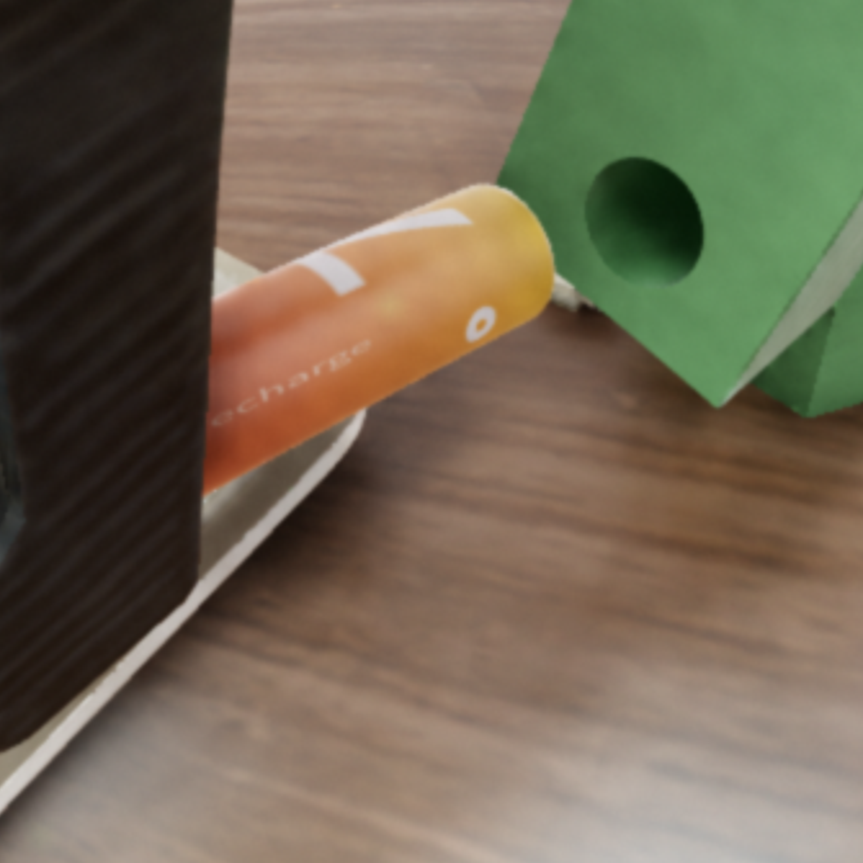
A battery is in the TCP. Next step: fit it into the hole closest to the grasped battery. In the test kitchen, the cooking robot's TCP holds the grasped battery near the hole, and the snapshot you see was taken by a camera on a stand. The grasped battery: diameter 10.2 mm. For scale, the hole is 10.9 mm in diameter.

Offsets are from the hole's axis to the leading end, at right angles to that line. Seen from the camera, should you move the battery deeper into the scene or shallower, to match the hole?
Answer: Shallower
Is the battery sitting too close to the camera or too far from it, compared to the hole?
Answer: Too far
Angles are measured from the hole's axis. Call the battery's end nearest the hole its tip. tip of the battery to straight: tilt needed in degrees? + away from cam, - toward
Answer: +9.3°
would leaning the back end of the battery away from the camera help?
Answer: no
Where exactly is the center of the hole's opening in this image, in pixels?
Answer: [642, 223]
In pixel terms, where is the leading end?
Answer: [504, 251]
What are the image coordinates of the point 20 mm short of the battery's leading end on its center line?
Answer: [270, 363]
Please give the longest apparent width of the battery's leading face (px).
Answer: 145 px
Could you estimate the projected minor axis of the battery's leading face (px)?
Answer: 91 px
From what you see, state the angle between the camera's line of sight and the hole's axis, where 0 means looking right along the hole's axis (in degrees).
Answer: 33.8°
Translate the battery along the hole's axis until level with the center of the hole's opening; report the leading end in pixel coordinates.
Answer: [613, 199]
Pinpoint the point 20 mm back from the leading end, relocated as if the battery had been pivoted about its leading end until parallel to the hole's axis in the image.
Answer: [296, 353]
